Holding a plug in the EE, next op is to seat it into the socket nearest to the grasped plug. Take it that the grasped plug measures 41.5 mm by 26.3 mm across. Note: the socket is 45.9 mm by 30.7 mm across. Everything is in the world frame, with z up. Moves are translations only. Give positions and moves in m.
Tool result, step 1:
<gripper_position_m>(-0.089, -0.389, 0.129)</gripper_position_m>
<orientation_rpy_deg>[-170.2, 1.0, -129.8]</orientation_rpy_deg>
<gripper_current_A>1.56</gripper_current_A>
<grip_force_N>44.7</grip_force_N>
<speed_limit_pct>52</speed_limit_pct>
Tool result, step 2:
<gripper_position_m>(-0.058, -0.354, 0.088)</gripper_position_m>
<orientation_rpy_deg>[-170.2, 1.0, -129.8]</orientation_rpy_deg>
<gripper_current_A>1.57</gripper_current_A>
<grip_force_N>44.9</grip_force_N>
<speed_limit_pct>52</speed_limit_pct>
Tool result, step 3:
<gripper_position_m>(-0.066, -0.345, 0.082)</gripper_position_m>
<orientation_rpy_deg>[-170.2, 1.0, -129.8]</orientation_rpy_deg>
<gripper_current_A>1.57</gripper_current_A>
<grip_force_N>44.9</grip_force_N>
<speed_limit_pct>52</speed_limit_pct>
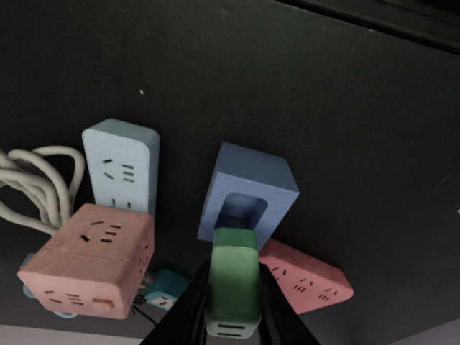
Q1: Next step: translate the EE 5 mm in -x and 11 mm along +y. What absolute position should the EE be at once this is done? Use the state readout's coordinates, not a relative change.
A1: (-0.071, -0.334, 0.082)
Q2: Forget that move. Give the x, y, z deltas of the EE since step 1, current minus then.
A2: (0.023, 0.044, -0.047)
